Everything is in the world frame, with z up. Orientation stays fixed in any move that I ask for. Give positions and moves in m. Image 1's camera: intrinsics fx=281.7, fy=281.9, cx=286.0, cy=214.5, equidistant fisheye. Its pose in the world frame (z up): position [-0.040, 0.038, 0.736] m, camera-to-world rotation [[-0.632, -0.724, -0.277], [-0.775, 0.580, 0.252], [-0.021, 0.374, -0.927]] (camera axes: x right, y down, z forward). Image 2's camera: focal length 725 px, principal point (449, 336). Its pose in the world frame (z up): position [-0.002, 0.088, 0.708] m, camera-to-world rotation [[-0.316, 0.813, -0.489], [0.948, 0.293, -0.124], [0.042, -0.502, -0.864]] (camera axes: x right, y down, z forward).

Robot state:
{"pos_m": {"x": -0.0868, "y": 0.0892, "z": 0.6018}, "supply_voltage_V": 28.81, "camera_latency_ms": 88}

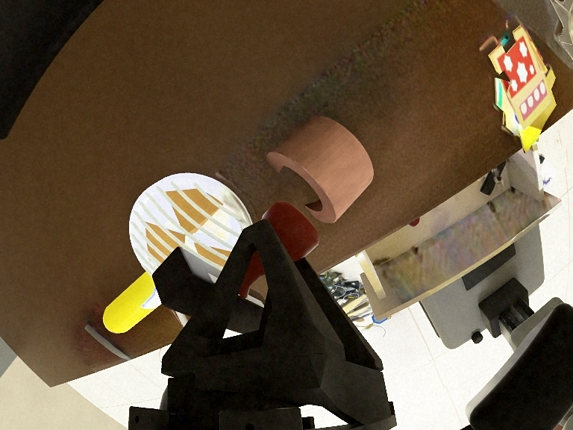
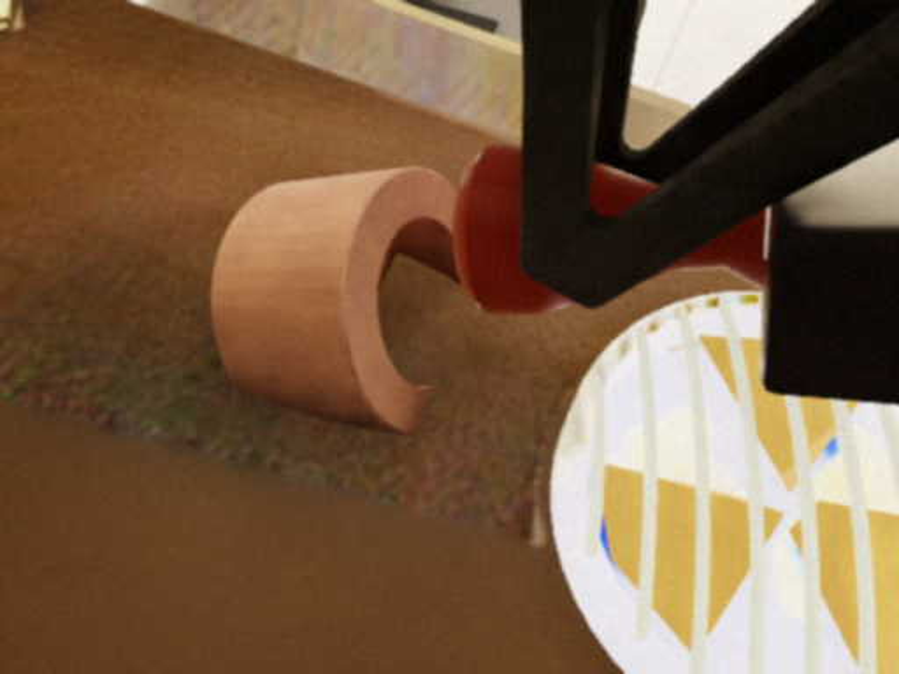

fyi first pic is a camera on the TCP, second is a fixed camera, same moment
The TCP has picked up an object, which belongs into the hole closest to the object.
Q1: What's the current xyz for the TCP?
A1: {"x": -0.0868, "y": 0.0892, "z": 0.6018}
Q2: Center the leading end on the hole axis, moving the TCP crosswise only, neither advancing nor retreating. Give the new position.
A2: {"x": -0.0773, "y": 0.0941, "z": 0.5927}
